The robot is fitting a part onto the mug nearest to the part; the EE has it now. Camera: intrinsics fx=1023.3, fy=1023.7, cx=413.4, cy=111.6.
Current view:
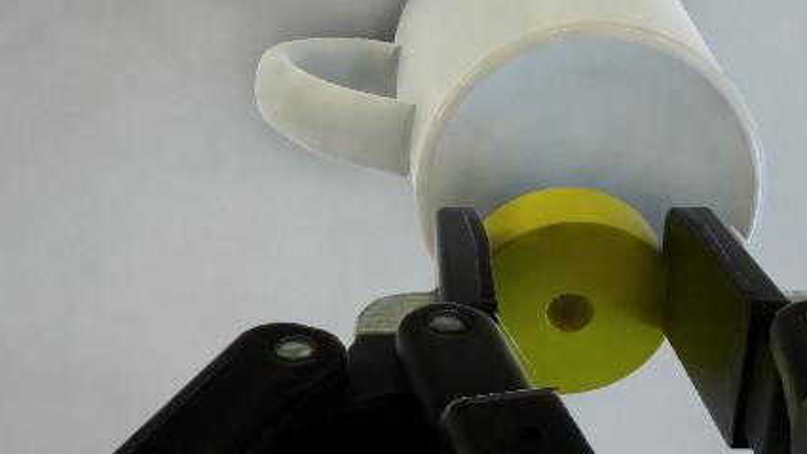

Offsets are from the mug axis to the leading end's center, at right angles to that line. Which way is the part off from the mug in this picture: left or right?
left
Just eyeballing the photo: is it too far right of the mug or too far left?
It's too far left.
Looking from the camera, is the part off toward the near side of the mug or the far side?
Far side
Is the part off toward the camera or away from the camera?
away from the camera
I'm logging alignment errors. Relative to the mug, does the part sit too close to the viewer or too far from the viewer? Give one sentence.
It sits too far from the viewer.
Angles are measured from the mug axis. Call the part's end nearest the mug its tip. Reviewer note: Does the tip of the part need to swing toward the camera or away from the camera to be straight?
The tip needs to swing 11° away from the camera.
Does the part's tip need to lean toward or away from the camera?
It needs to lean away from the camera.
